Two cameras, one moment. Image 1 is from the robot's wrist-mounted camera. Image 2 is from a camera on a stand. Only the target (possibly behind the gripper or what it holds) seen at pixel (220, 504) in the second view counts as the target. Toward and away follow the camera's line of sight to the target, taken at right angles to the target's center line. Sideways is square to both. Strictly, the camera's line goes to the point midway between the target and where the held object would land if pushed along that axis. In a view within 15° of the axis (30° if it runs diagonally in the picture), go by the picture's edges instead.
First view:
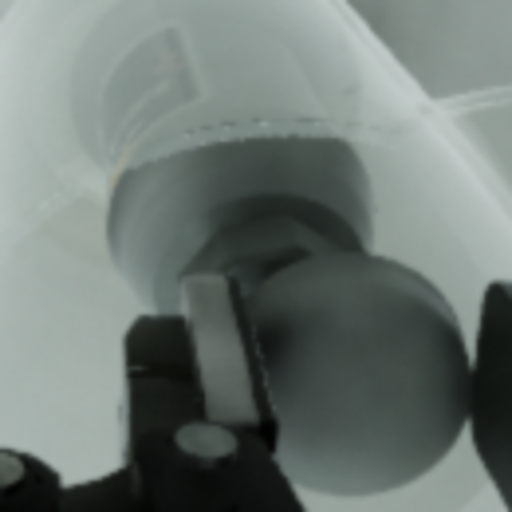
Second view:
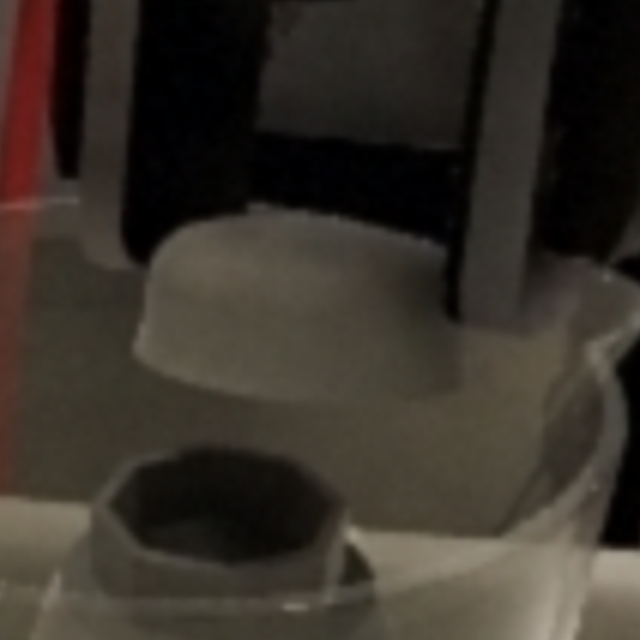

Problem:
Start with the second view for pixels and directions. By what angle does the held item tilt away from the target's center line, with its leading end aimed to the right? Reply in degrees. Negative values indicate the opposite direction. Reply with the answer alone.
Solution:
-1
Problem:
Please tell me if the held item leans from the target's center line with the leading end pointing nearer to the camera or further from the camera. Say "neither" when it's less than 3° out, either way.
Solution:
nearer
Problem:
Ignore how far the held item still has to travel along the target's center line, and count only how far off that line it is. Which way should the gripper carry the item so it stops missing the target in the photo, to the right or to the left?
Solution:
It should carry it to the left.
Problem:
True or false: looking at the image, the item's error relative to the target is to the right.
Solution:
True
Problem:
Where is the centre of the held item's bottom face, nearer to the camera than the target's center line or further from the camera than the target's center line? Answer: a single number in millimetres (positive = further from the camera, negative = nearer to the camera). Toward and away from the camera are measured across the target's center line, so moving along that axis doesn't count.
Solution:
1.6
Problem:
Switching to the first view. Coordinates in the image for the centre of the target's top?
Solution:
(272, 320)
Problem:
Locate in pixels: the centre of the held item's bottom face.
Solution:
(341, 363)
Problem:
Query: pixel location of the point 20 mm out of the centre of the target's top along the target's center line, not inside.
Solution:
(306, 420)
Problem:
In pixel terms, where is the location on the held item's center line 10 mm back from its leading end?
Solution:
(358, 405)
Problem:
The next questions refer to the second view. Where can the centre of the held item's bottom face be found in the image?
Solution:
(302, 357)
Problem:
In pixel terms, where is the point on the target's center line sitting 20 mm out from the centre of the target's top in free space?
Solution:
(231, 303)
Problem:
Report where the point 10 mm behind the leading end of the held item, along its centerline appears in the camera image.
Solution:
(313, 245)
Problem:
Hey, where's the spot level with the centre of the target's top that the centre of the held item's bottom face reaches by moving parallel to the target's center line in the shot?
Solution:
(291, 500)
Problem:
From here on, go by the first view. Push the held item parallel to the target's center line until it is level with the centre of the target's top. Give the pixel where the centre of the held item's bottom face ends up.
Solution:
(314, 293)
